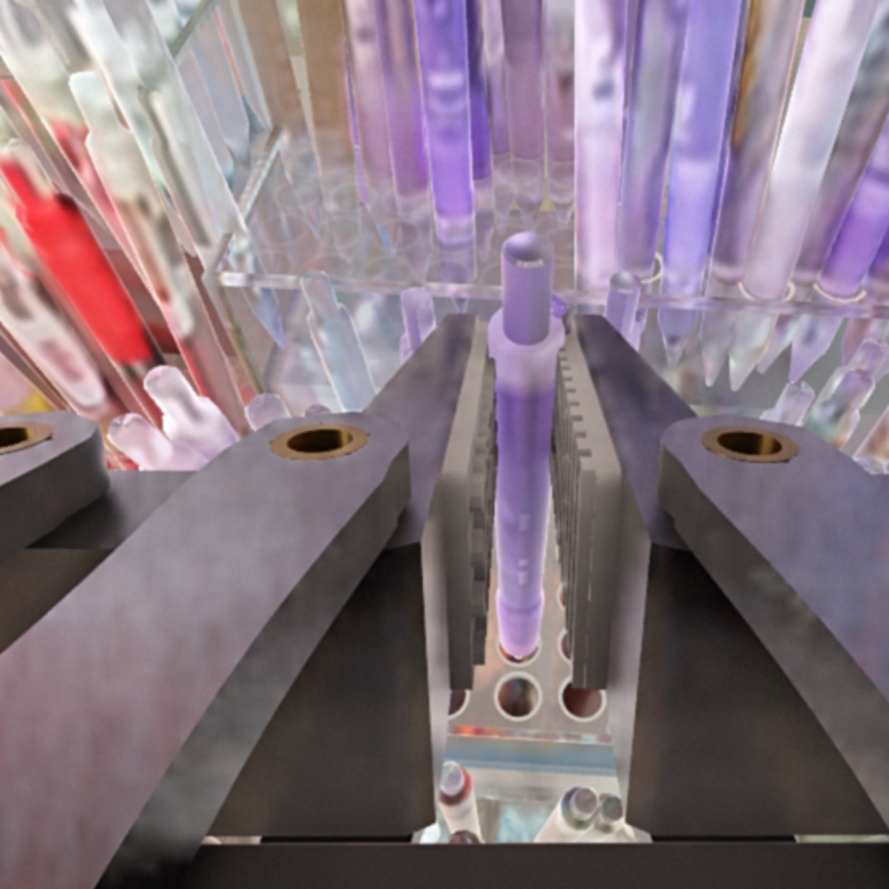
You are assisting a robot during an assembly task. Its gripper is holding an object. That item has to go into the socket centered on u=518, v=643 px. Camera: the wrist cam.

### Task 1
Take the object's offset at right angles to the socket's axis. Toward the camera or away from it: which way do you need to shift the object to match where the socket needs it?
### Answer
Away
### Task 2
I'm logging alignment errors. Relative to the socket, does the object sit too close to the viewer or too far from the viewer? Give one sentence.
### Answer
It sits too close to the viewer.
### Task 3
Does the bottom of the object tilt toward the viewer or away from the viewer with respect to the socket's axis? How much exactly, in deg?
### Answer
0°
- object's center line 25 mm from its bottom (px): (519, 625)
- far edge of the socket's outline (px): (519, 624)
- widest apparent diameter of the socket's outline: 39 px
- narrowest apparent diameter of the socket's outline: 38 px
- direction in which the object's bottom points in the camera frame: [-0.02, 0.56, 0.83]
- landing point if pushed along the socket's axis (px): (518, 662)
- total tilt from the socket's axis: 0°
